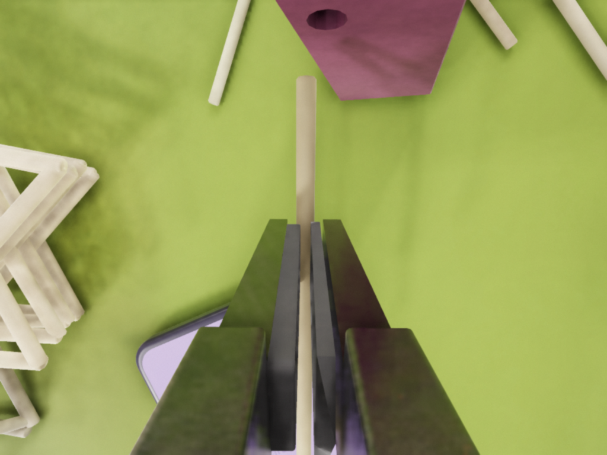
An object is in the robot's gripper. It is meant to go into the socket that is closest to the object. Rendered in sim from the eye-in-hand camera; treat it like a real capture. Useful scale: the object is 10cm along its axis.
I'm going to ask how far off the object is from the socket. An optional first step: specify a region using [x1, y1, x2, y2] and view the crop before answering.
[160, 0, 430, 270]
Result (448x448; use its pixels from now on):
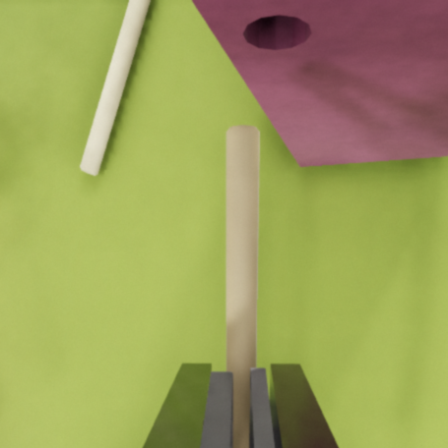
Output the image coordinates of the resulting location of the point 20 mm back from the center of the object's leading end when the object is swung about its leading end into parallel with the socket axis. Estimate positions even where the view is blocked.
[243, 290]
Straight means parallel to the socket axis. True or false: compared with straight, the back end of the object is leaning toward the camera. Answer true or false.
false
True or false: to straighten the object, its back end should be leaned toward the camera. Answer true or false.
true
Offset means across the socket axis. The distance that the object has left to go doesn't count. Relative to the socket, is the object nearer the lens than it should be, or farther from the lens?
Farther
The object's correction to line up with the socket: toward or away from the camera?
Toward
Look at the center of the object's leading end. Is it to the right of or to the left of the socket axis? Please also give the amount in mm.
4.1 mm left
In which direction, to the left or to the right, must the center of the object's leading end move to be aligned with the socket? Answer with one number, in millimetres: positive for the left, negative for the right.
-4.1
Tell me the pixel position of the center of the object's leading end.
[243, 127]
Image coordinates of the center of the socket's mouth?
[277, 33]
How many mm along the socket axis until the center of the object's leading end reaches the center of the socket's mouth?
9.9 mm
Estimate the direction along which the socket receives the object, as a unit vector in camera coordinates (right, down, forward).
[0.00, -0.99, -0.13]
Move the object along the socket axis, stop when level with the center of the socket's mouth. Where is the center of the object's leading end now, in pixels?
[242, 42]
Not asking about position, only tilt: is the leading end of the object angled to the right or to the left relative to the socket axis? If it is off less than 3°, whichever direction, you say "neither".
neither
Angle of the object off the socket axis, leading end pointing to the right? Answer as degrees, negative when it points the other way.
0.7
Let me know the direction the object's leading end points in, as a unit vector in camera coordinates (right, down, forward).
[0.01, -0.97, -0.25]
